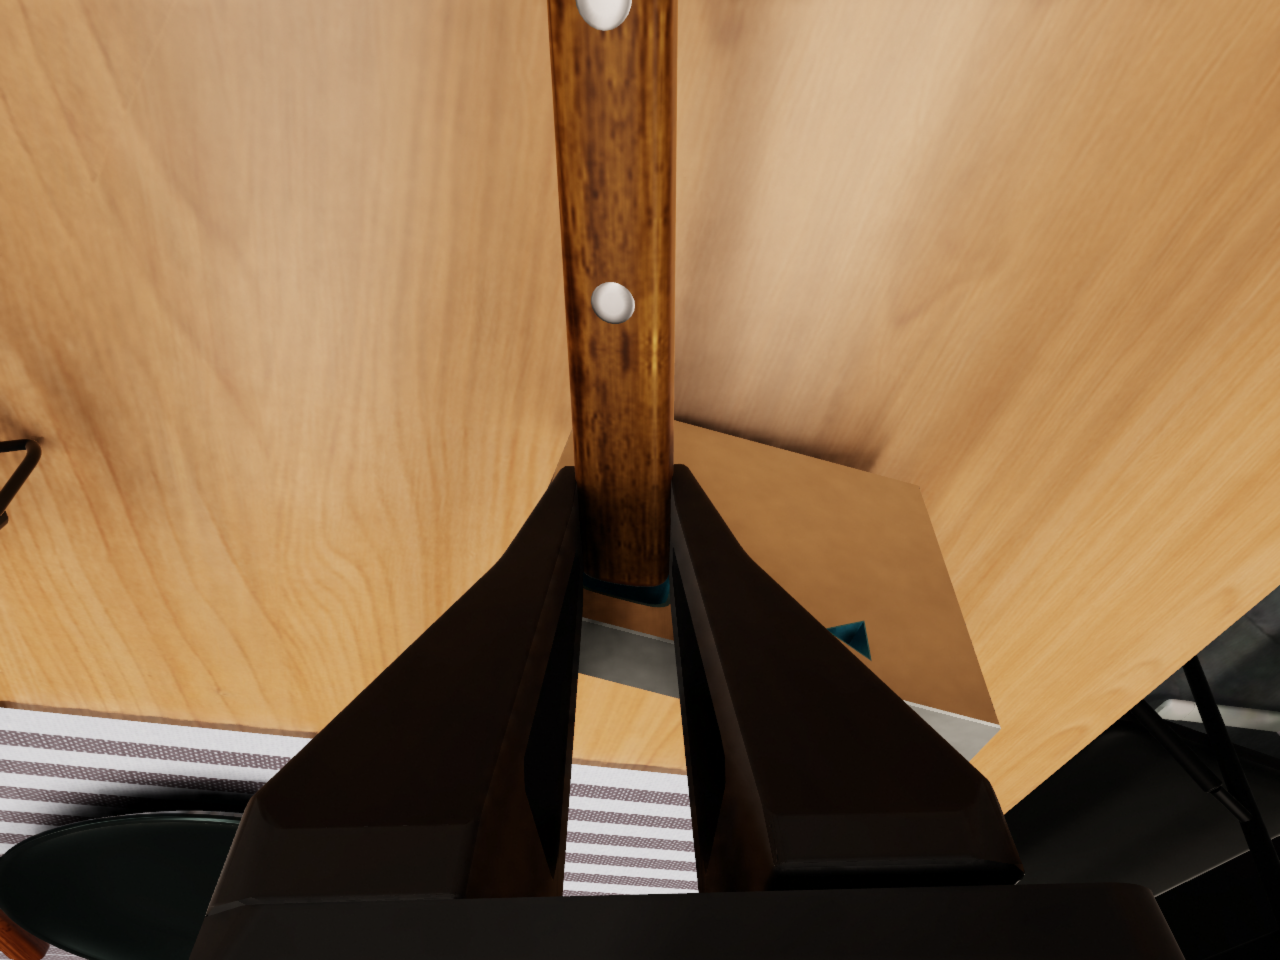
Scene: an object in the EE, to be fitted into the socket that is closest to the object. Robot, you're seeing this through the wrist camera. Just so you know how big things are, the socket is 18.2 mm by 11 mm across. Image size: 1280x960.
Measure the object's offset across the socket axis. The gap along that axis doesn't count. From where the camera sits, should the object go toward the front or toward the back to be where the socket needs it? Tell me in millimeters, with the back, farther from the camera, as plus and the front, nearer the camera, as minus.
+2 mm

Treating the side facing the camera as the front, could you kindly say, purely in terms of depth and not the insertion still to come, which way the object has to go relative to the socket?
Toward the back

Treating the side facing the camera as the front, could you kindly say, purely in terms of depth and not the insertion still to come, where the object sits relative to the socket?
In front of it

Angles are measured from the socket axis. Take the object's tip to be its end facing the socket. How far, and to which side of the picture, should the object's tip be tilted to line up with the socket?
13° to the left

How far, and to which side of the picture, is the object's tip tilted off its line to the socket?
13° to the right

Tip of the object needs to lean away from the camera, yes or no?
No

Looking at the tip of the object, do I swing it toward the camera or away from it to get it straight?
Toward

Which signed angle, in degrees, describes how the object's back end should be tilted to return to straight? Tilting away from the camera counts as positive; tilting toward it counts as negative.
+3°

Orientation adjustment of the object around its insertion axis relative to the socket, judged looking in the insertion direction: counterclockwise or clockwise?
counterclockwise

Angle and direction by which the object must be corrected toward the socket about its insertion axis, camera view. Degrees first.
3° counterclockwise

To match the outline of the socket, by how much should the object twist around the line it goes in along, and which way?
Anticlockwise, 3°.

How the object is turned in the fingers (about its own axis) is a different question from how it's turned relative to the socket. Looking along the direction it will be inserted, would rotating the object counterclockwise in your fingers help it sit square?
Yes

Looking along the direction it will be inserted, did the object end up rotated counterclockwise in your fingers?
No

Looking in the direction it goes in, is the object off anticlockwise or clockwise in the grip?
clockwise
